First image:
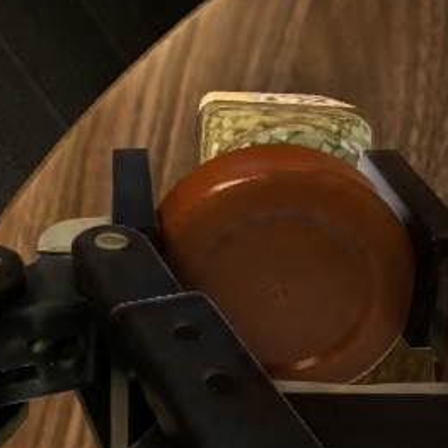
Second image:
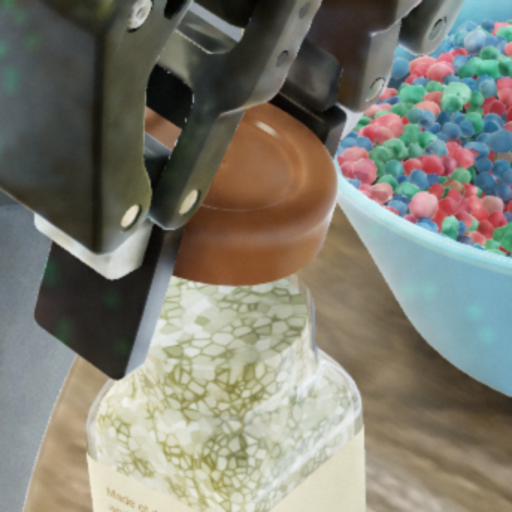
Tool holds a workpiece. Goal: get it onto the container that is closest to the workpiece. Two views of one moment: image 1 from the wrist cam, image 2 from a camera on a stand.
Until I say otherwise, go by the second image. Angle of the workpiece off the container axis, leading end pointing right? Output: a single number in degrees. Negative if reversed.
-14

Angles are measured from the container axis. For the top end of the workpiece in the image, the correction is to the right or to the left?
left

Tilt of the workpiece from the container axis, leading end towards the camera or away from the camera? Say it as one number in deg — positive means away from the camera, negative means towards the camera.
+4

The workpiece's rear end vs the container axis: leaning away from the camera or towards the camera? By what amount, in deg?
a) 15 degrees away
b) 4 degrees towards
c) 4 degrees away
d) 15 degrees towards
b

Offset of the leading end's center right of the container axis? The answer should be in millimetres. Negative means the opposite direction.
-1

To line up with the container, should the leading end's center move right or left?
Right

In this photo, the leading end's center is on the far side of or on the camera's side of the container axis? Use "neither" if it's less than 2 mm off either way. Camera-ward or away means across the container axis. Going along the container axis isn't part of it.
Camera's side
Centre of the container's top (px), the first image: (292, 211)
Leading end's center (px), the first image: (268, 261)
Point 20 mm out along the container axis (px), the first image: (303, 229)
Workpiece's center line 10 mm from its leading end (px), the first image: (278, 289)
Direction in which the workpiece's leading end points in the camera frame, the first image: [0.04, -0.33, 0.94]
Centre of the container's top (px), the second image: (218, 309)
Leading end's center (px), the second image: (205, 207)
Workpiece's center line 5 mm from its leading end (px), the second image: (211, 185)
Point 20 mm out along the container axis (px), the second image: (212, 222)
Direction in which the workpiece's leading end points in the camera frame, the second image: [-0.19, 0.76, 0.62]
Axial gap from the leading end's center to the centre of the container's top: 29 mm
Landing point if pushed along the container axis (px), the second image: (214, 334)
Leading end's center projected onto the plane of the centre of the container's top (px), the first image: (258, 229)
